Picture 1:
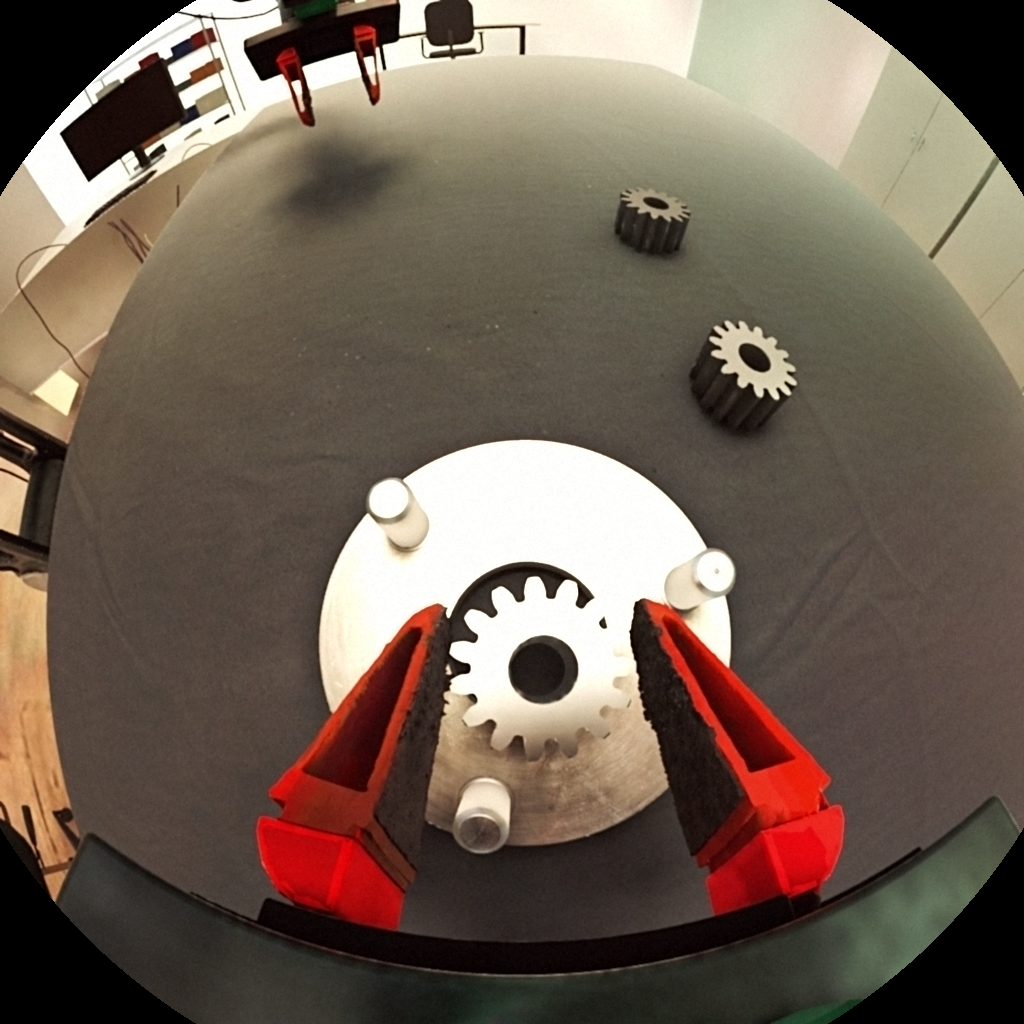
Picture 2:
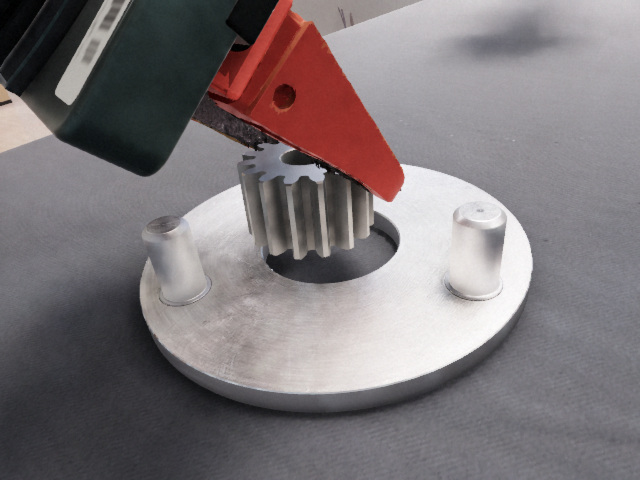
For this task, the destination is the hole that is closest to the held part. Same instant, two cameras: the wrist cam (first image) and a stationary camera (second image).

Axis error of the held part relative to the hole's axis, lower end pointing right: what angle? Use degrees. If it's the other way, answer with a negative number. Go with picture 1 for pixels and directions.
0.3
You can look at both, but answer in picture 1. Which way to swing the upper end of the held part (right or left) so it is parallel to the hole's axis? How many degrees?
0.3° right
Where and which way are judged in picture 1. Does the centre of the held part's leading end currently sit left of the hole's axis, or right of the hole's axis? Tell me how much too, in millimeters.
2.4 mm right
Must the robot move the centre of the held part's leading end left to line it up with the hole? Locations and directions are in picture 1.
Yes
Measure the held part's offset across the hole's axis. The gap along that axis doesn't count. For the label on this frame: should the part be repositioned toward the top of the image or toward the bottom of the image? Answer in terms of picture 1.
Top
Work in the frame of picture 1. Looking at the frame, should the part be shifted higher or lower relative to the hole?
Higher
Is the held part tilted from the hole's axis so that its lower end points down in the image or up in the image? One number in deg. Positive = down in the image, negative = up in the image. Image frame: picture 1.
2.2
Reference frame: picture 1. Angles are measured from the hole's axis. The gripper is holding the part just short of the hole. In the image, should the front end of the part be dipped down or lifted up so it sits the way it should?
up
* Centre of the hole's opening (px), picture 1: [527, 640]
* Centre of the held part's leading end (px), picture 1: [537, 669]
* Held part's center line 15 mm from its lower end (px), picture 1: [540, 669]
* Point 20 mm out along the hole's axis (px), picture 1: [530, 637]
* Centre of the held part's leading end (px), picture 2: [311, 225]
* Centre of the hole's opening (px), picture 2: [329, 239]
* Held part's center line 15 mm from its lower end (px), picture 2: [307, 185]
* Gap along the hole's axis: 11.4 mm
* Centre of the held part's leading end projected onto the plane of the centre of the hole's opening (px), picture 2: [315, 252]
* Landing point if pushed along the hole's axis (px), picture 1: [535, 668]
